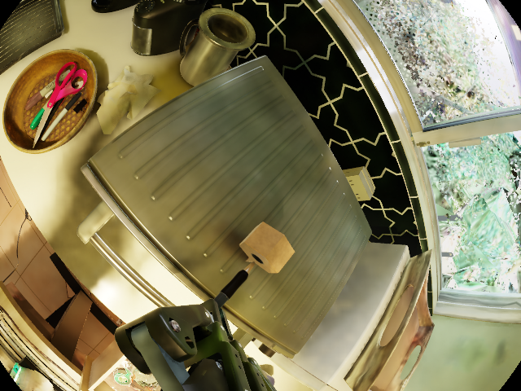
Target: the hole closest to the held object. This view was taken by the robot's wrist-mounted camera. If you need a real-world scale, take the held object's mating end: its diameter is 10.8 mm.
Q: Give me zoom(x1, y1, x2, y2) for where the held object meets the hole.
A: zoom(190, 210, 290, 310)
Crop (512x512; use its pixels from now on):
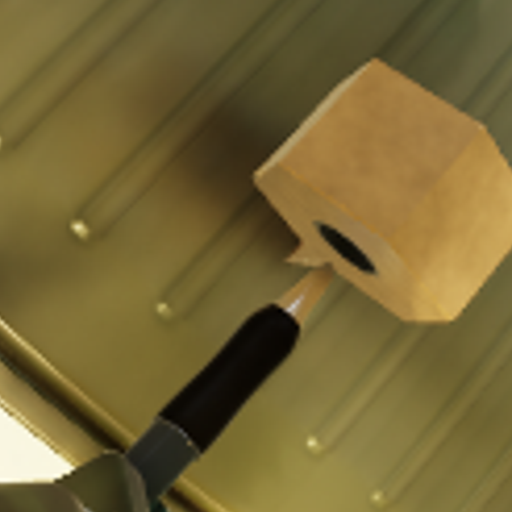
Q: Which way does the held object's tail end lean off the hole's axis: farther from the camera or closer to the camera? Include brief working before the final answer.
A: If it were straight, the held object would be seen about 78° from end-on
It's seen about 59° from end-on
Its tail end leans 78 - 59 = 19° closer to the camera, so its leading end points farther from the camera
So: closer
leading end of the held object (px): (330, 266)
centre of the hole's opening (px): (346, 249)
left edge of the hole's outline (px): (318, 225)
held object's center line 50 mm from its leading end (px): (168, 446)
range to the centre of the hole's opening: 21.4 cm
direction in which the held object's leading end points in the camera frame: [0.54, -0.45, 0.71]
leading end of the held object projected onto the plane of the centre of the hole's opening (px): (343, 251)
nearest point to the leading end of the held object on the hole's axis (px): (332, 264)
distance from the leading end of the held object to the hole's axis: 2.8 mm
